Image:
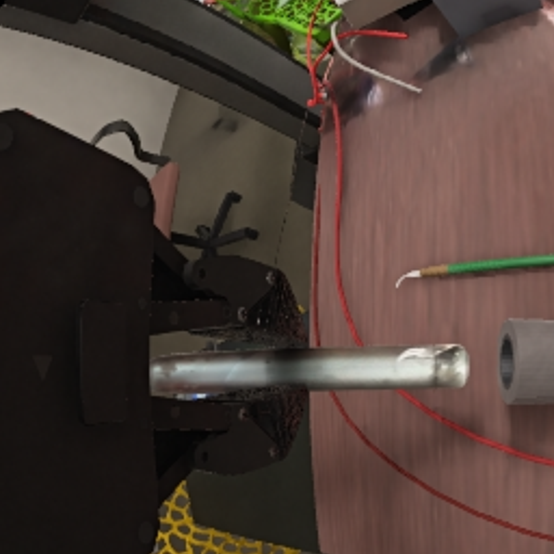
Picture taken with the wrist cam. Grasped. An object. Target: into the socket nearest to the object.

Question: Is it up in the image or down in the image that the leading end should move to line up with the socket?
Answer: Up

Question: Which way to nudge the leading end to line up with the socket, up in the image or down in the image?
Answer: Up

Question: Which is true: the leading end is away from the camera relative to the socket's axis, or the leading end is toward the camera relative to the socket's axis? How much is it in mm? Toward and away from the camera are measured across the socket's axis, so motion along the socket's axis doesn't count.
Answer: Unclear from this view: somewhere between 1 mm toward and 16 mm away. I'd look again from closer, or from another side.
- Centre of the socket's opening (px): (506, 361)
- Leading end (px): (466, 366)
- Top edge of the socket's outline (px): (506, 338)
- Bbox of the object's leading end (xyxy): [463, 347, 470, 385]
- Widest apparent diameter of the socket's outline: 47 px
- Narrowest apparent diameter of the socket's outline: 12 px
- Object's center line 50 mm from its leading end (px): (366, 368)
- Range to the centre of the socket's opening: 19.8 cm
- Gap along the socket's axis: 18 mm
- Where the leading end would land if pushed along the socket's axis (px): (501, 366)
